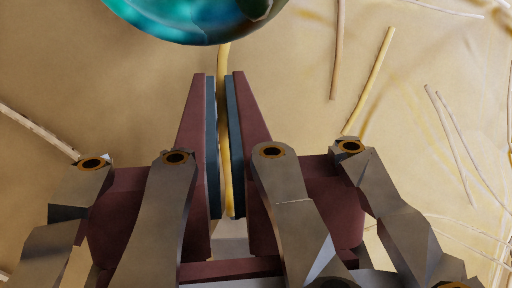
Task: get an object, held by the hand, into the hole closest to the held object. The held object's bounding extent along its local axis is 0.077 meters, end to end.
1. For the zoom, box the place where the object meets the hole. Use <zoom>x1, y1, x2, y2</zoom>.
<zoom>170, 140, 270, 240</zoom>
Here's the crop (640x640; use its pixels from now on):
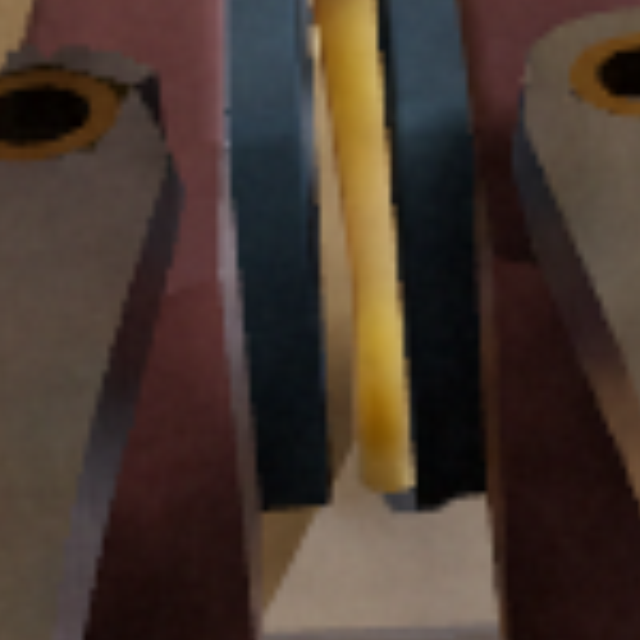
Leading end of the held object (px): (386, 483)
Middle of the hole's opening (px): (424, 493)
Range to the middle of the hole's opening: 18.7 cm
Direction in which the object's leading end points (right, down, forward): [0.02, 0.95, 0.31]
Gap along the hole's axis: 0.4 mm
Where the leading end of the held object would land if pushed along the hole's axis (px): (387, 488)
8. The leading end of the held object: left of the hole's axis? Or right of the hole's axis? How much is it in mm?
Left, 2.3 mm
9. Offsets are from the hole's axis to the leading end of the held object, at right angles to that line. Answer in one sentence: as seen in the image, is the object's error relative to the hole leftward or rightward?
Its error is leftward.
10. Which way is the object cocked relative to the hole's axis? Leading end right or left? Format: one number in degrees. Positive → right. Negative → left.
-8
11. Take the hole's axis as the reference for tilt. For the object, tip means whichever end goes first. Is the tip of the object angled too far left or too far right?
Too far left
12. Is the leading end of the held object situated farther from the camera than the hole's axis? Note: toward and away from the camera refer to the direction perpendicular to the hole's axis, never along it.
Yes
